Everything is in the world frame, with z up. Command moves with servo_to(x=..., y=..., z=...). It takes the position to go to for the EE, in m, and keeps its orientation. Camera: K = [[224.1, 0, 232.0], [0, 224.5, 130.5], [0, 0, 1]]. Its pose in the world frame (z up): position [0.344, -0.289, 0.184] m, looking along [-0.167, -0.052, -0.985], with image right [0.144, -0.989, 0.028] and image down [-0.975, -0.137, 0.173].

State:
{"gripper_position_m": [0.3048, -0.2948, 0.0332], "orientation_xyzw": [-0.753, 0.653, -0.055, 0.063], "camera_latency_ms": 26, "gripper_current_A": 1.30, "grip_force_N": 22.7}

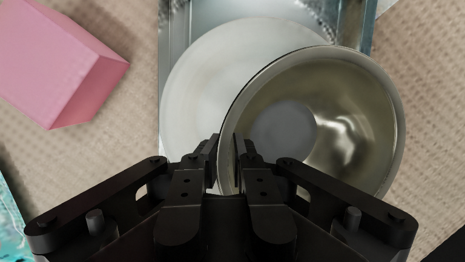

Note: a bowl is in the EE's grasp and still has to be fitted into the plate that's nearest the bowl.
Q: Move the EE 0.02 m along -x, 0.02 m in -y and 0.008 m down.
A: servo_to(x=0.2848, y=-0.3148, z=0.0252)

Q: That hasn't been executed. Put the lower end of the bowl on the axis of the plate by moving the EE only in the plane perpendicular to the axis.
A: servo_to(x=0.3116, y=-0.2743, z=0.0332)
